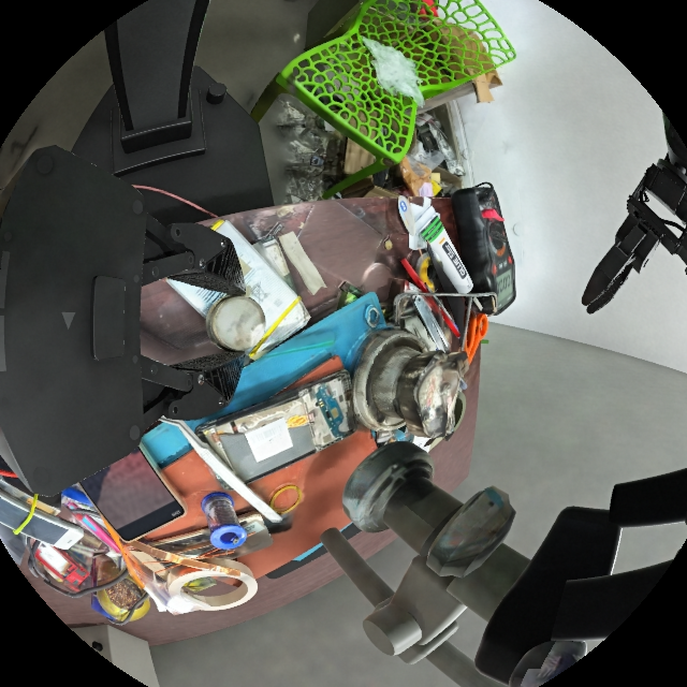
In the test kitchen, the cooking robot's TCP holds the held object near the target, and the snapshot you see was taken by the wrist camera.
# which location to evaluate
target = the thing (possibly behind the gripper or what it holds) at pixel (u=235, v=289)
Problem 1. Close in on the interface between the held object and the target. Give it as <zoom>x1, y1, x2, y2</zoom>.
<zoom>50, 120, 430, 500</zoom>
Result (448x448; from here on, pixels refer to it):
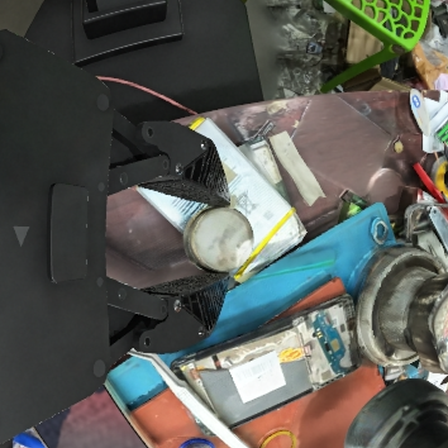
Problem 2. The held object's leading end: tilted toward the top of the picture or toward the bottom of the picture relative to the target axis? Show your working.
Leading end at x=214, y=239
20 mm back along its center line: x=224, y=239
If it were straight, that would be at x=220, y=244
The difference has a component of 4.7 px toward the top of the picture
At about 1.69 px/mm, that's 4.7 / 1.69 = 2.8 mm
Its tail end leans asin(2.8 / 20) = 8° that way, so its leading end points toward the bottom of the picture
Answer: down
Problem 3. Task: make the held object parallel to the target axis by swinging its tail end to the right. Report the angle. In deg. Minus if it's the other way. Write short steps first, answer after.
Leading end at x=214, y=239
20 mm back along its center line: x=224, y=239
If it were straight, that would be at x=220, y=244
The difference has a component of 4.5 px to the right
At about 1.66 px/mm, that's 4.5 / 1.66 = 2.7 mm
Its tail end leans asin(2.7 / 20) = 8° that way, so its leading end points to the left
Answer: -8
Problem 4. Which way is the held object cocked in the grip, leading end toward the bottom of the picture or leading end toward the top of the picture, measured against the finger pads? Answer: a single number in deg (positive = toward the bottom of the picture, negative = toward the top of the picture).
0
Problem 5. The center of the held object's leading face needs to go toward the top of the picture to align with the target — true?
yes
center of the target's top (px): x=218, y=199
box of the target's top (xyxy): [135, 115, 294, 279]
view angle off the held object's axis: 16°
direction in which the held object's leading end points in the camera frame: [-0.64, -0.06, 0.77]
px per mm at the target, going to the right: 1.4
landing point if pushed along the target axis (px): x=211, y=236
